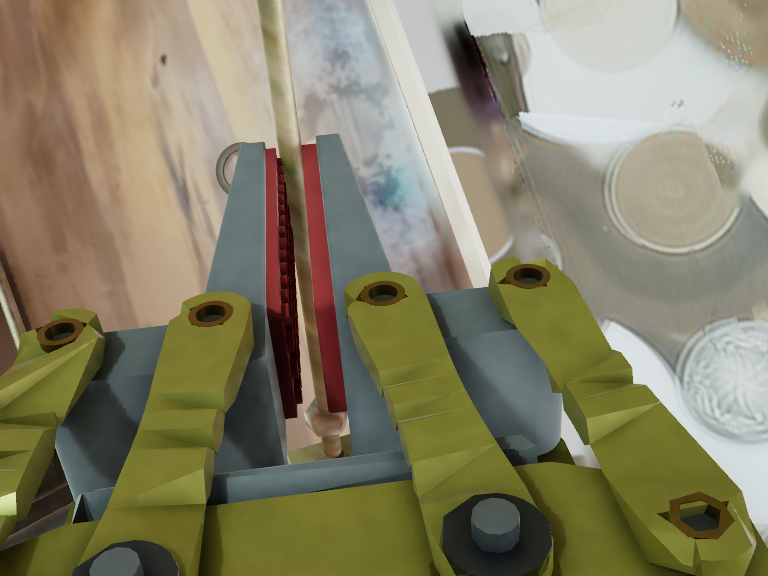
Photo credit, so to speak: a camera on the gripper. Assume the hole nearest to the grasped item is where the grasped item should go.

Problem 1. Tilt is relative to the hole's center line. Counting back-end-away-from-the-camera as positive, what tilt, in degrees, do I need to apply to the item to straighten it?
6 degrees
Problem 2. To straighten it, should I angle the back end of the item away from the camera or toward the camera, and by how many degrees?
Away from the camera, 6 degrees
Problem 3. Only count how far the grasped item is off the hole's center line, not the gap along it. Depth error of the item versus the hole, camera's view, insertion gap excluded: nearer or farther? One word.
farther
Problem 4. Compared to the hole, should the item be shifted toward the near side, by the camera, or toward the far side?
Toward the near side, 3.4 mm.
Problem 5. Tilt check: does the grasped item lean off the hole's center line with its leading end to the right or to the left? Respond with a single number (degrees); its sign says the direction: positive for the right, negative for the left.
-1
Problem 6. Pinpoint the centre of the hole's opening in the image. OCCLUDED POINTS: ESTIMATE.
(333,465)
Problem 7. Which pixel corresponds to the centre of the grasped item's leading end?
(332,451)
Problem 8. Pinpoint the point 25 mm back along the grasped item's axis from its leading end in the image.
(322,376)
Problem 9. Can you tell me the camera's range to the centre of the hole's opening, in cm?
23.0 cm
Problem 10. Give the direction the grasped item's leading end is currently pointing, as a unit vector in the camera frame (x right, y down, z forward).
[0.06, 0.80, 0.60]
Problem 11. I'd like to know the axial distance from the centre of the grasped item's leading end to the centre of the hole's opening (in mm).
1.4 mm
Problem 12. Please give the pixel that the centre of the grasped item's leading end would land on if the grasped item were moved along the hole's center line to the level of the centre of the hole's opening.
(333,455)
